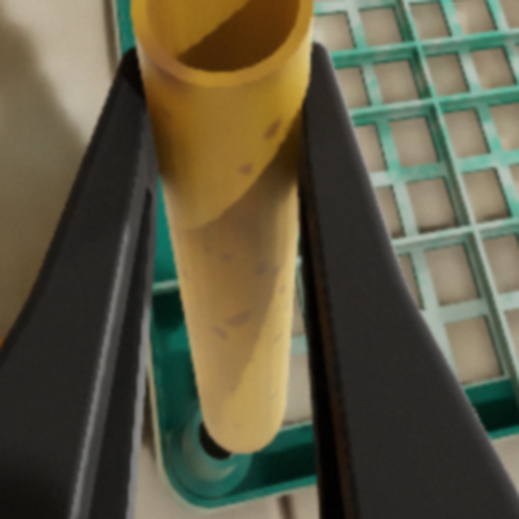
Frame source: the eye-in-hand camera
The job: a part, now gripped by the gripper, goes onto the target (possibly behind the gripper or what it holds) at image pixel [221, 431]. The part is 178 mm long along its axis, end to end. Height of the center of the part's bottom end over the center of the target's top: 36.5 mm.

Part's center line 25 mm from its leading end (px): [242, 374]
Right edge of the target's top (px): [251, 432]
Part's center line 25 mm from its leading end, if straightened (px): [259, 381]
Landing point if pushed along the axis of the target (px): [224, 428]
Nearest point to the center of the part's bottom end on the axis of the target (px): [241, 406]
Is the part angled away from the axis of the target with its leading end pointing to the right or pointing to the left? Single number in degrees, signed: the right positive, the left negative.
9
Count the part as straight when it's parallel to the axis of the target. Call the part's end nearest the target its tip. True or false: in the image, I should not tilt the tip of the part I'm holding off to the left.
False
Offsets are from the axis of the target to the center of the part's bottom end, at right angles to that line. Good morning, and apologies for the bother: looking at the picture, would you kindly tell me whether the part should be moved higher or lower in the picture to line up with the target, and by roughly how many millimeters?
Lower, by 0.7 mm
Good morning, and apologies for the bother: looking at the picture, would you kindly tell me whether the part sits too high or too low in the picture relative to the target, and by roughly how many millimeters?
Too high, by 0.7 mm
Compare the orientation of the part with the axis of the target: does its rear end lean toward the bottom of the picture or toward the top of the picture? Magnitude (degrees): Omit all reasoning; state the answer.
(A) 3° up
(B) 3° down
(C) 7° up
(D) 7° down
A
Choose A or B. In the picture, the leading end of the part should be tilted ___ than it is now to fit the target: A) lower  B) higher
B
